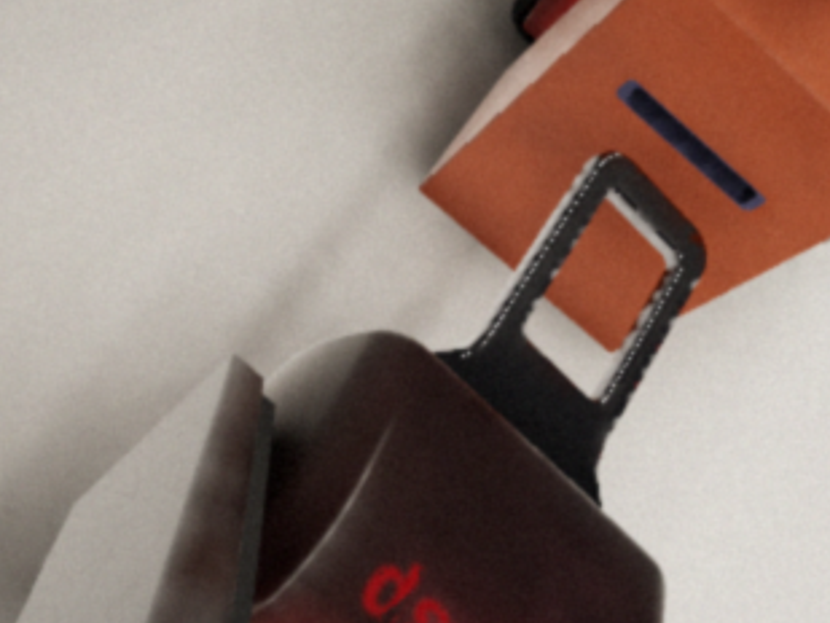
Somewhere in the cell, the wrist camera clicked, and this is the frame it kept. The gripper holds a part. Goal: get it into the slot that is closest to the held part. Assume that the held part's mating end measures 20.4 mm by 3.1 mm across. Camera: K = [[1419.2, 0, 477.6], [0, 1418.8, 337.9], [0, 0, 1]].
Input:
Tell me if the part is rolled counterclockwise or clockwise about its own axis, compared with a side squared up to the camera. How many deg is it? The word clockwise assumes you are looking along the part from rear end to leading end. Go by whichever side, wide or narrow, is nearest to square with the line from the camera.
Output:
clockwise, 26 degrees
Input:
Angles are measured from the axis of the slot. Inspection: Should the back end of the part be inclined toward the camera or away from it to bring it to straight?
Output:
The back end should be inclined 3° toward the camera.
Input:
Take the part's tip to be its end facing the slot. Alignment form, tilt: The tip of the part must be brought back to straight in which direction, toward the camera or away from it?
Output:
The tip must be brought back 3° away from the camera.
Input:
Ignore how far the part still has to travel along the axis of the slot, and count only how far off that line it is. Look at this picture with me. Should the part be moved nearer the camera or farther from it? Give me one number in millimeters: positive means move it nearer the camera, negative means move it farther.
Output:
-4 mm
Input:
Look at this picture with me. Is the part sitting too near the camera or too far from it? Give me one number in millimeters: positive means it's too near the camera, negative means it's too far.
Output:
+4 mm
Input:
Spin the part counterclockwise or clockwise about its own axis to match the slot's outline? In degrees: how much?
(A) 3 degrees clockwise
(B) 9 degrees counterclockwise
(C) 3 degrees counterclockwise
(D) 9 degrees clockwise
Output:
B
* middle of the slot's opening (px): (690, 146)
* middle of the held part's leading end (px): (659, 195)
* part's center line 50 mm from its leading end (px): (457, 523)
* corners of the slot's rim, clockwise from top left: (621, 99), (638, 85), (759, 194), (740, 206)
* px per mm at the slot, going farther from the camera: 5.1
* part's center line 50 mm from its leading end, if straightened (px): (460, 514)
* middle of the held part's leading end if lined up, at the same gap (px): (649, 212)
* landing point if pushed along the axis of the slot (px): (700, 129)
